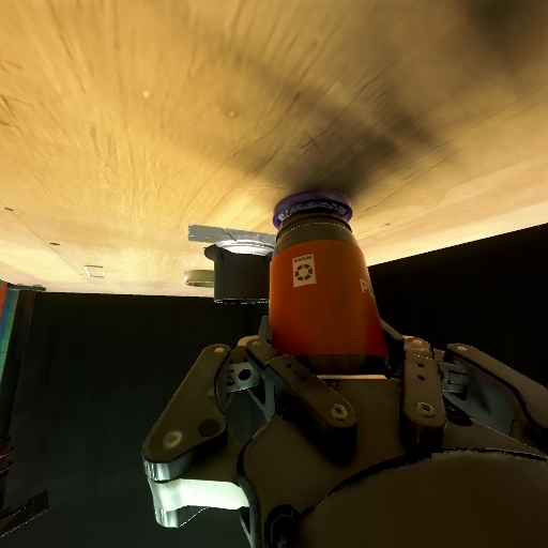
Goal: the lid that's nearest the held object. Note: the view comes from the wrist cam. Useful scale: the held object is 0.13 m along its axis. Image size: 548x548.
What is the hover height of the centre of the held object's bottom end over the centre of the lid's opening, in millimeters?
10.0 mm
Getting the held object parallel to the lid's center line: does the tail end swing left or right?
Left
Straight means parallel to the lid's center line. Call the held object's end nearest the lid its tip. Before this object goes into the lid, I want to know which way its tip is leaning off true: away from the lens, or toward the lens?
Away from the lens
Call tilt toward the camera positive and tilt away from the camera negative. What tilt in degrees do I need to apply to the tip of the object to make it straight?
+17°
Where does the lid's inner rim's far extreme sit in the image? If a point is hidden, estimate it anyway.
x=312, y=233
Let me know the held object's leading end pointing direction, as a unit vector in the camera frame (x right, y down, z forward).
[0.00, -0.88, 0.48]
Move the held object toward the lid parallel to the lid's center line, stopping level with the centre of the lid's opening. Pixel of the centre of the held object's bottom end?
x=311, y=221
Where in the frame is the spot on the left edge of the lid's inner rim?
x=276, y=223
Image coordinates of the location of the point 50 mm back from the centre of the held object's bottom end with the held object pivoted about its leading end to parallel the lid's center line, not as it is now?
x=315, y=290
